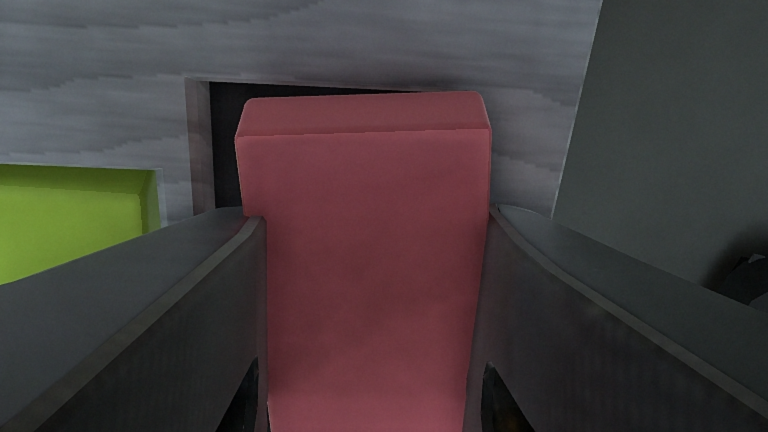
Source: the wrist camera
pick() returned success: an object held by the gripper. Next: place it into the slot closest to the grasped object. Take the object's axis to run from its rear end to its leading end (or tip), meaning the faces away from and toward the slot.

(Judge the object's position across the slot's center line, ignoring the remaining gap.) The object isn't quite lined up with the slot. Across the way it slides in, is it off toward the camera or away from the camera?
toward
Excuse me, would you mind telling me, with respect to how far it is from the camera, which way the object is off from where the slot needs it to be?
Too near the camera
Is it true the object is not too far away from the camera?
Yes
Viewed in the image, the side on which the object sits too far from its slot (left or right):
Right
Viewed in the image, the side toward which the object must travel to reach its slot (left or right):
Left
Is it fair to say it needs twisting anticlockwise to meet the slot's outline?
No
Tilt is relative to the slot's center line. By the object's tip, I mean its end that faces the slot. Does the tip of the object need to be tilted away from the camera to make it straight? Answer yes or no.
no
